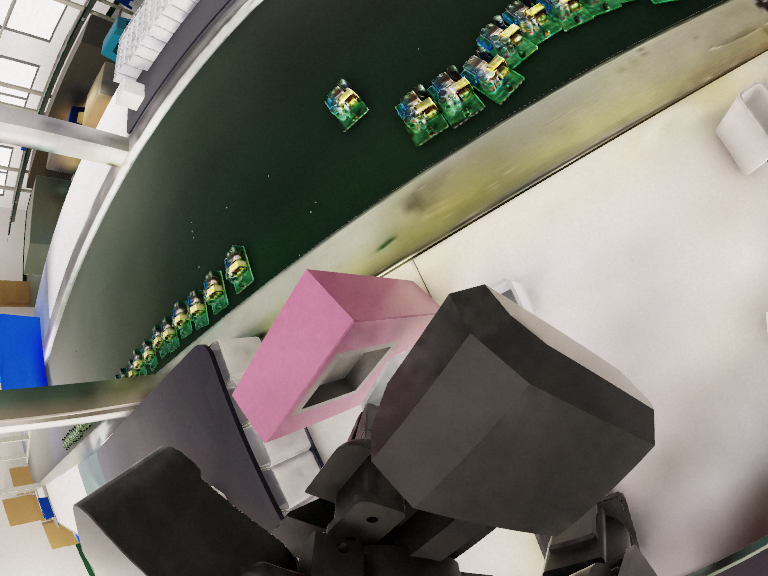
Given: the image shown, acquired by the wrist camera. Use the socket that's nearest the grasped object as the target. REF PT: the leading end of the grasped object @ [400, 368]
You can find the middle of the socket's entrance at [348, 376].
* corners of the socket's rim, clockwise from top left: [339, 358], [391, 346], [355, 390], [301, 409]
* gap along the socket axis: 15 mm
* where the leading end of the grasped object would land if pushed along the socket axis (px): [382, 348]
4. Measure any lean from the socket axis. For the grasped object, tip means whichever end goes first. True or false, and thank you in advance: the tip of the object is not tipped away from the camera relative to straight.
False
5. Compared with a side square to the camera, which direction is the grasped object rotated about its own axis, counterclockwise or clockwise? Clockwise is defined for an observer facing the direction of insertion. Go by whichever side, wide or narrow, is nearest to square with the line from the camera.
counterclockwise
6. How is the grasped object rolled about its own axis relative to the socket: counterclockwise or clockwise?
counterclockwise
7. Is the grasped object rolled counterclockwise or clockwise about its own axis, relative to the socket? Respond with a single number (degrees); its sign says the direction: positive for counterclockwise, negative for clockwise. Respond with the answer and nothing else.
10
